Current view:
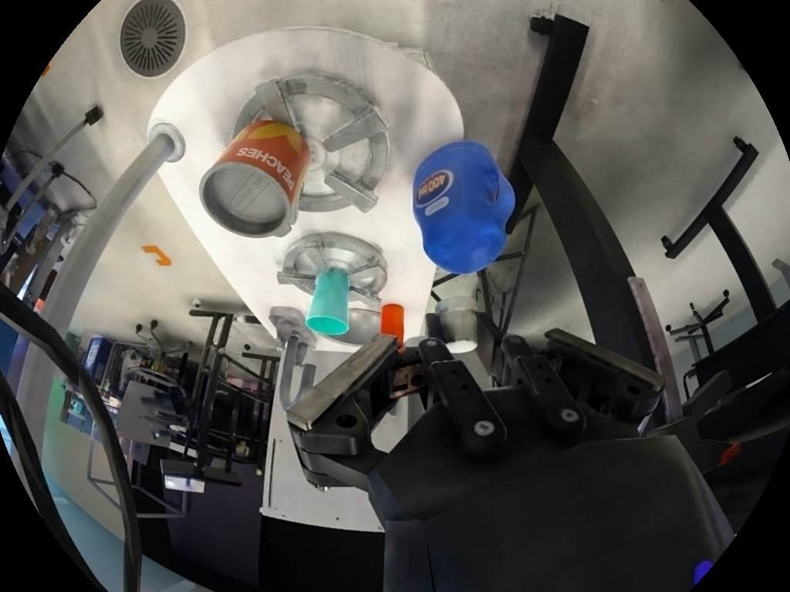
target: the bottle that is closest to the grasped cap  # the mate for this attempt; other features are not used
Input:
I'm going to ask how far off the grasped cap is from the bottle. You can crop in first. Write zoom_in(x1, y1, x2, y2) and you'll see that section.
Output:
zoom_in(370, 240, 530, 400)
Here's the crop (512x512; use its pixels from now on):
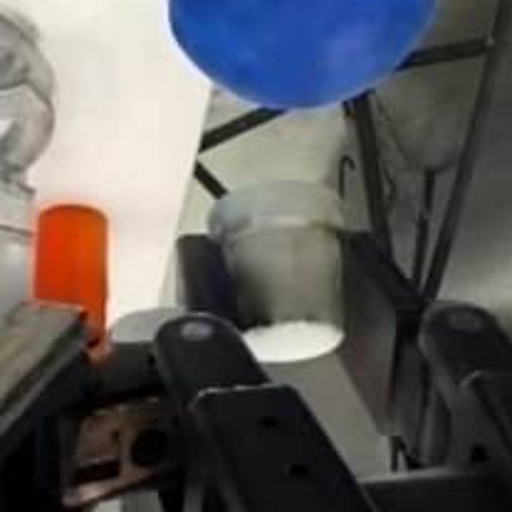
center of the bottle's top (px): (325, 84)
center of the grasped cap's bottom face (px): (275, 214)
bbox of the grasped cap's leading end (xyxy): [205, 179, 345, 245]
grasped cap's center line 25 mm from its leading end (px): (287, 344)
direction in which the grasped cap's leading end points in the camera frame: [0.01, -0.86, 0.51]
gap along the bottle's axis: 23.2 mm
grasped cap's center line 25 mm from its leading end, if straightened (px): (285, 344)
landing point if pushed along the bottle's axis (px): (265, 109)
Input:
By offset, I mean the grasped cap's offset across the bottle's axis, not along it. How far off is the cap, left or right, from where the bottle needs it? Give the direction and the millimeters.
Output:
11.9 mm left
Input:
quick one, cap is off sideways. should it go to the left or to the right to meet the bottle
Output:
to the right
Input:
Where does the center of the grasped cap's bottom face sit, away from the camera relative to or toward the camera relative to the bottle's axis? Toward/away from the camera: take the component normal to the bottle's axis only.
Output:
away
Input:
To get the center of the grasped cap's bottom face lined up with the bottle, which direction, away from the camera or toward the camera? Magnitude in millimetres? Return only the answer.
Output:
toward, 5.7 mm
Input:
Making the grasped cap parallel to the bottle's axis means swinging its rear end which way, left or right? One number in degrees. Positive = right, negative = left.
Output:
-1
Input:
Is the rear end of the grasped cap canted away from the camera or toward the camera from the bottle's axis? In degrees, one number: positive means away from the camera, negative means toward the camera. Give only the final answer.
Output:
1
